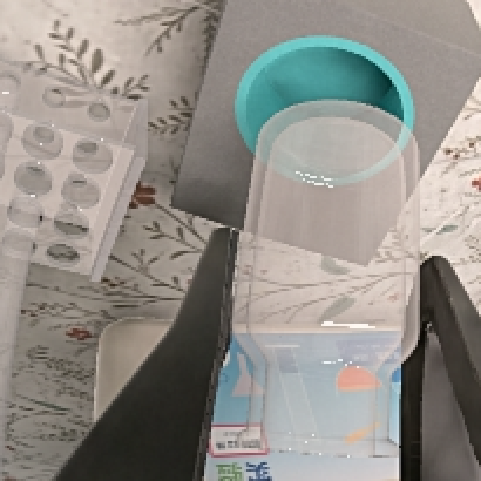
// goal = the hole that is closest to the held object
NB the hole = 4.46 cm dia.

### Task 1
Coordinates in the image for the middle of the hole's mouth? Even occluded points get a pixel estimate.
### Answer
[323, 117]
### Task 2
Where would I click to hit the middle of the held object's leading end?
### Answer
[338, 137]
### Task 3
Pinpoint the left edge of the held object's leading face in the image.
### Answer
[265, 130]
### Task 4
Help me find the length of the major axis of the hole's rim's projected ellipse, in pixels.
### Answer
158
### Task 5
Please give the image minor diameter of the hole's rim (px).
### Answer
130
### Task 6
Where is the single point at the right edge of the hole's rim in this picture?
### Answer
[402, 125]
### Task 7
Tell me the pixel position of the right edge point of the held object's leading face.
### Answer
[412, 144]
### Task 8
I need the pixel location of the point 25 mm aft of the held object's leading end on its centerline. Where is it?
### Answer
[332, 223]
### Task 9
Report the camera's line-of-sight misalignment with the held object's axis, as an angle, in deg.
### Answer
59
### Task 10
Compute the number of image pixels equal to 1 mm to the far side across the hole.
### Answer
2.9
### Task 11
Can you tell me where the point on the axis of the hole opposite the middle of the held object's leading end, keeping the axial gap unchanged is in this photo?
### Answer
[321, 134]
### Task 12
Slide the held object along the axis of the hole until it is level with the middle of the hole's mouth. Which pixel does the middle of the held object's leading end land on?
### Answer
[340, 120]
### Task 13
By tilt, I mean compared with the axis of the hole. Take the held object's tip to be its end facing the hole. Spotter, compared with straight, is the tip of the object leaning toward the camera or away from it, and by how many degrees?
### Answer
Toward the camera, 23°
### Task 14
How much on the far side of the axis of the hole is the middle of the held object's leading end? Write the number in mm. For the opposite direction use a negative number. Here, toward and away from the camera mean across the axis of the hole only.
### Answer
0.6
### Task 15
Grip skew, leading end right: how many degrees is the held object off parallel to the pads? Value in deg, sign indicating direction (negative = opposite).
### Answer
0
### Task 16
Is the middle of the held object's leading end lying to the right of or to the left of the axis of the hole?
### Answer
Right
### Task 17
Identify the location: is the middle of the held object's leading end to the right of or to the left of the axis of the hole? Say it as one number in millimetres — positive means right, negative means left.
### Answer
4.7
